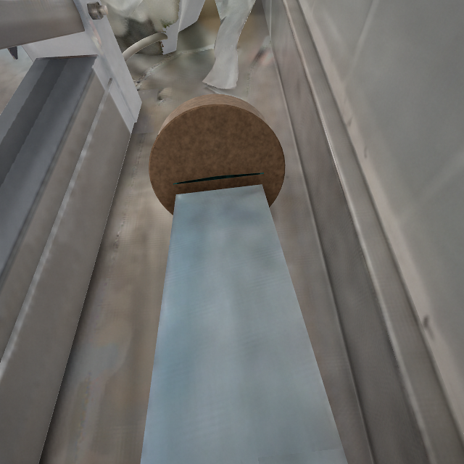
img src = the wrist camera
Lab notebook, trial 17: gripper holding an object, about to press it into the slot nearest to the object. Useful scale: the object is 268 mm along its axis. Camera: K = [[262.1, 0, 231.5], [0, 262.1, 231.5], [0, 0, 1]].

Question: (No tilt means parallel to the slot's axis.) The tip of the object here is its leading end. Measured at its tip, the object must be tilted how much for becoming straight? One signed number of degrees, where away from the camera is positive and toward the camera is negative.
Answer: +4°

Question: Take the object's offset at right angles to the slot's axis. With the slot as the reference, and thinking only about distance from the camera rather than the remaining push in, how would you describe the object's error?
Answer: Further from the camera than the target

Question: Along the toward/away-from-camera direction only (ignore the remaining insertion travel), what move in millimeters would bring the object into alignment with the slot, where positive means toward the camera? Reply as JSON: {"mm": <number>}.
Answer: {"mm": 1.9}
